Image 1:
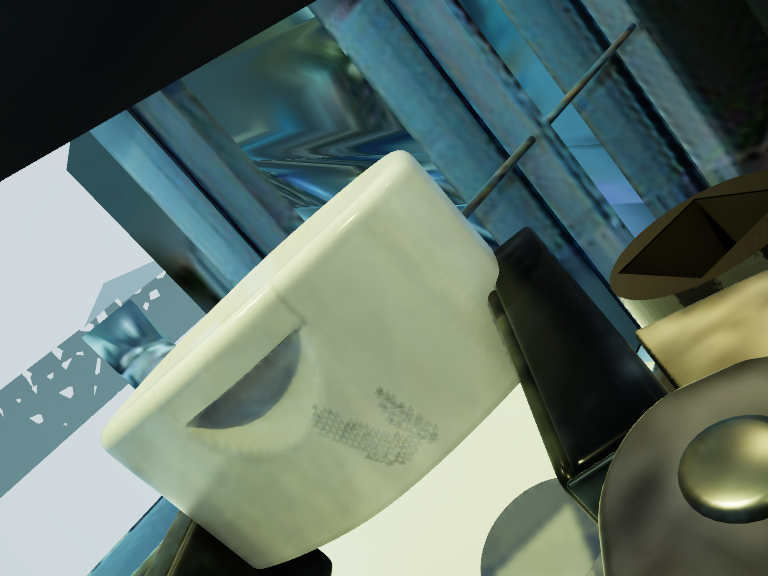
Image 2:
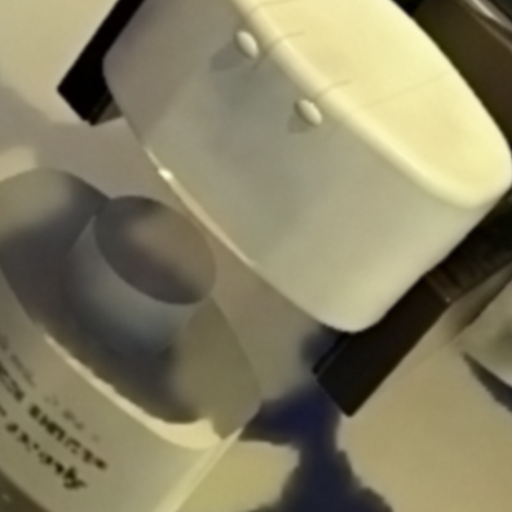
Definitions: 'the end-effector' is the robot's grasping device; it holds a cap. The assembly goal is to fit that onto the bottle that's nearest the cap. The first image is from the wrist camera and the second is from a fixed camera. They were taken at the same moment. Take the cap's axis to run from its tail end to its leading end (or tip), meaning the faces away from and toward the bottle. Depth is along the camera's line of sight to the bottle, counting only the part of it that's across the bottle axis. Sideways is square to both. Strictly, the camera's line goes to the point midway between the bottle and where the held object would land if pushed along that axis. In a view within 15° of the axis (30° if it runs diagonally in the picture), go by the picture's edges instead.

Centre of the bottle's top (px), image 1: (539, 536)
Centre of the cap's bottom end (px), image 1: (386, 423)
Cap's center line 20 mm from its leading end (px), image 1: (267, 309)
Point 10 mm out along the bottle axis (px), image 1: (486, 480)
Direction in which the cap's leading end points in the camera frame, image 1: [0.67, 0.70, 0.24]
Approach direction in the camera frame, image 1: [0.65, 0.74, 0.17]
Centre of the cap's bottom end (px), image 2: (252, 175)
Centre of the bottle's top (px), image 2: (156, 247)
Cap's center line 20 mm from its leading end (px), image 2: (345, 60)
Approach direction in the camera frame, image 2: [-0.49, 0.75, 0.44]
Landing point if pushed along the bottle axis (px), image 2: (169, 289)
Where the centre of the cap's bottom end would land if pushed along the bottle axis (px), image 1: (497, 541)
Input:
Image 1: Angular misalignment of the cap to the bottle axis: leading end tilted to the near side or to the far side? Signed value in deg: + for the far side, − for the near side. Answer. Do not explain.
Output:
+3.4
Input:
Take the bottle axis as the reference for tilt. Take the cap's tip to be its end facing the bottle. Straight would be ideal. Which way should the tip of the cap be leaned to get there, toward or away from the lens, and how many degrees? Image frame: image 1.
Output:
Toward the lens, 3.4°
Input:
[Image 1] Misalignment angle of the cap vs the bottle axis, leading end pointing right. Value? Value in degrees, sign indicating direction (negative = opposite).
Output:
+2.7
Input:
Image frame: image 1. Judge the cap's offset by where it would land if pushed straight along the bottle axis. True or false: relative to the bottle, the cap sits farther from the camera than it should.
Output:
True
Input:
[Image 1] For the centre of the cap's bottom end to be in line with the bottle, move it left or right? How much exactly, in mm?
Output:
Right, 4.1 mm
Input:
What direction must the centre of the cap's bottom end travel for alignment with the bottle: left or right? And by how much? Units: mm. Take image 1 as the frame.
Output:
Right, 4.1 mm
